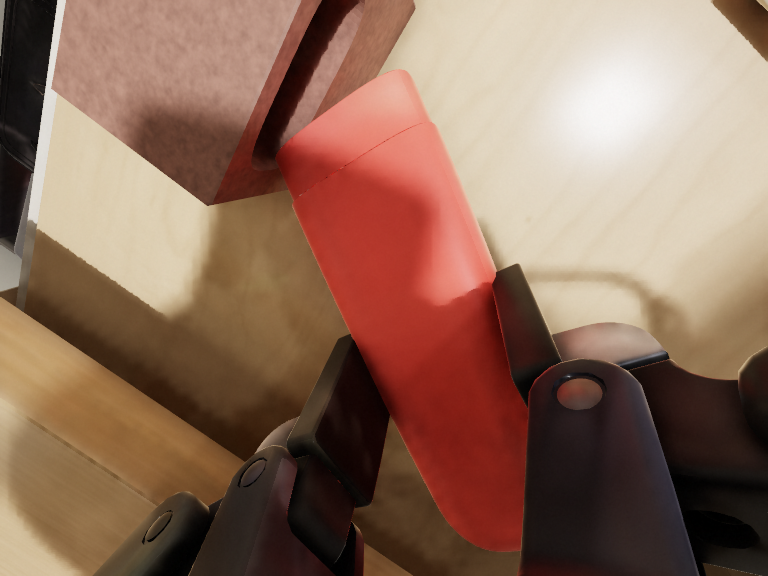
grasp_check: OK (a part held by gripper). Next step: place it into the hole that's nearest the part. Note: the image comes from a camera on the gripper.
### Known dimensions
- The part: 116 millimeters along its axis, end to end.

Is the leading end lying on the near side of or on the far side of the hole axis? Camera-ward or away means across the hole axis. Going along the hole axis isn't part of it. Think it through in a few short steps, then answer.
Leading end at (342, 122), hole at (306, 88)
Gap along the axis ≈ 9.2 mm
Pushed straight in, it lands at (313, 100)
Its miss has a component of 11.9 px to the far side
Scale that way ≈ 1.8 px/mm
Offset = 11.9 / 1.8 = 6.6 mm
So: far side

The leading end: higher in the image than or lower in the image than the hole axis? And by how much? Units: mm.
lower, 1.2 mm

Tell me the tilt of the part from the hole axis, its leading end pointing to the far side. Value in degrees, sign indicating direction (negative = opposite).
12

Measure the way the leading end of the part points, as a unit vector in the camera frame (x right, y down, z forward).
[-0.40, -0.92, -0.01]

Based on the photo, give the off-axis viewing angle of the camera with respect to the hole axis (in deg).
66°

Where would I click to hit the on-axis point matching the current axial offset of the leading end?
(337, 112)
